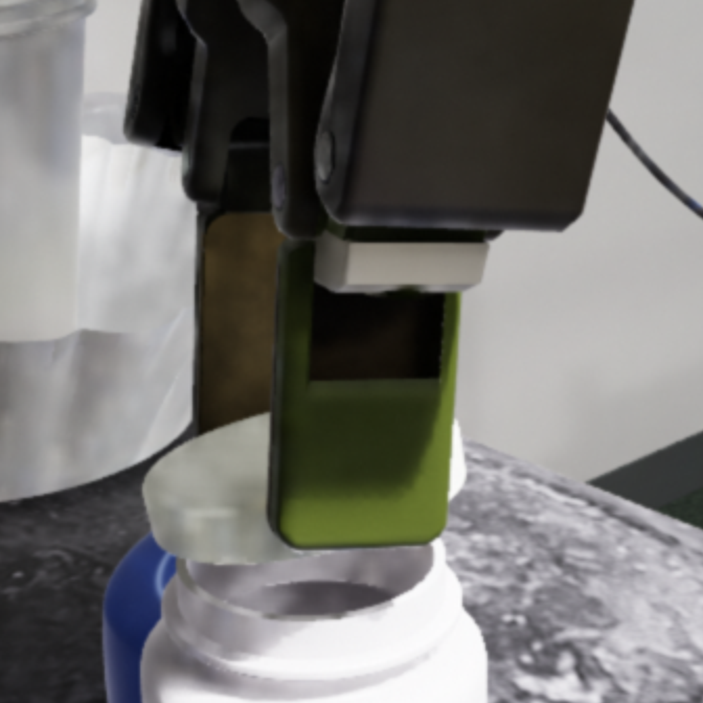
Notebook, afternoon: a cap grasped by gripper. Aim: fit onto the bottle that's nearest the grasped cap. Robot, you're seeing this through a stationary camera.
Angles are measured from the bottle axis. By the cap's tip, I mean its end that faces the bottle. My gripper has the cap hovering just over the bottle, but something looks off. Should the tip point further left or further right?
Further left.
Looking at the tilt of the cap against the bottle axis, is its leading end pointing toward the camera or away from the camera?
Toward
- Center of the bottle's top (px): (310, 554)
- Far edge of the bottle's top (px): (309, 496)
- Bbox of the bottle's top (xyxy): [176, 496, 447, 621]
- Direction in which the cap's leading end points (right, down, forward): [0.19, 0.96, 0.20]
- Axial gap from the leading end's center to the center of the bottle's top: 7.9 mm
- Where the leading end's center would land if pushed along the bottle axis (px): (311, 552)
